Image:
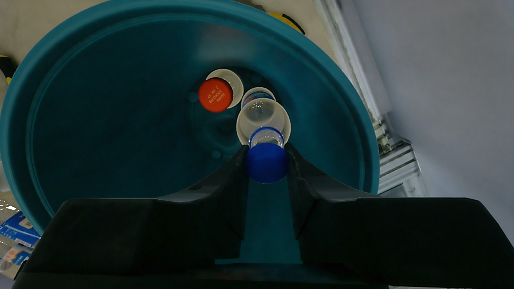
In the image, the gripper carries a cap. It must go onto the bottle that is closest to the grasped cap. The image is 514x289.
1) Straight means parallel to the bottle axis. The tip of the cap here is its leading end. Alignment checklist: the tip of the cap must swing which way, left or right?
left
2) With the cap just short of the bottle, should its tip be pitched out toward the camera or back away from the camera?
Back away from the camera
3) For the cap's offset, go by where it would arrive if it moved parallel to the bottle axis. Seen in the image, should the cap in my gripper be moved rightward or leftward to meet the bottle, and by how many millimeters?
Rightward, 2.3 mm
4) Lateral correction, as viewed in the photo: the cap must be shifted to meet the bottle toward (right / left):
Right
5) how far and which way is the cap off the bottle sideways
2.3 mm left
